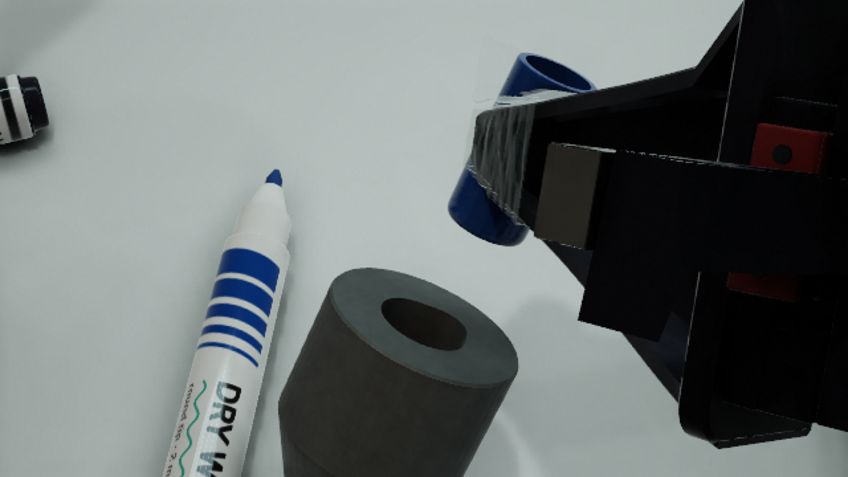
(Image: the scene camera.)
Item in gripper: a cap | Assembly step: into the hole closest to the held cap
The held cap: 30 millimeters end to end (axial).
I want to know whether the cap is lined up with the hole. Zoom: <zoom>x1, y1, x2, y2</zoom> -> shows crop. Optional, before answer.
<zoom>210, 0, 640, 430</zoom>
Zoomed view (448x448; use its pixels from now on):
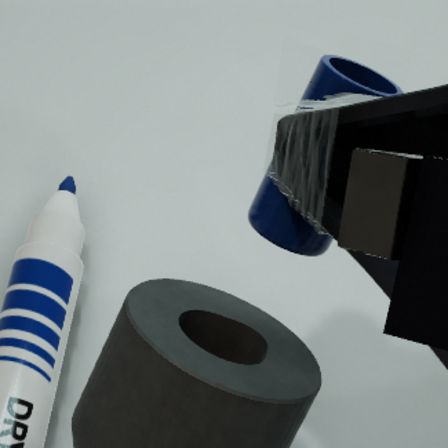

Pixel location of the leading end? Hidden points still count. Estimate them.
(288, 234)

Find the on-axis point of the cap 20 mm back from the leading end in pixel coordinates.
(338, 132)

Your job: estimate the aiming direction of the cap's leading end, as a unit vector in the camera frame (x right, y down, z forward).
[-0.40, 0.84, 0.36]

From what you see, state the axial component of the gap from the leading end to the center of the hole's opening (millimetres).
19.7

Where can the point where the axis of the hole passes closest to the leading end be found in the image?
(273, 239)

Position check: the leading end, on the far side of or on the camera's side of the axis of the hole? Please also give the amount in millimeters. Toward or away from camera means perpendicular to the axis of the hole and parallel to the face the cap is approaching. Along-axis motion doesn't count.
5.3 mm to the far side

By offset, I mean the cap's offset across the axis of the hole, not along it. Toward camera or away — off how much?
5.3 mm away from the camera.

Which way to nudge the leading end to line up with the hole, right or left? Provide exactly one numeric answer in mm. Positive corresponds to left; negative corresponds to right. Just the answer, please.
2.0

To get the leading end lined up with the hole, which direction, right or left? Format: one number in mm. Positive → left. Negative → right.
2.0
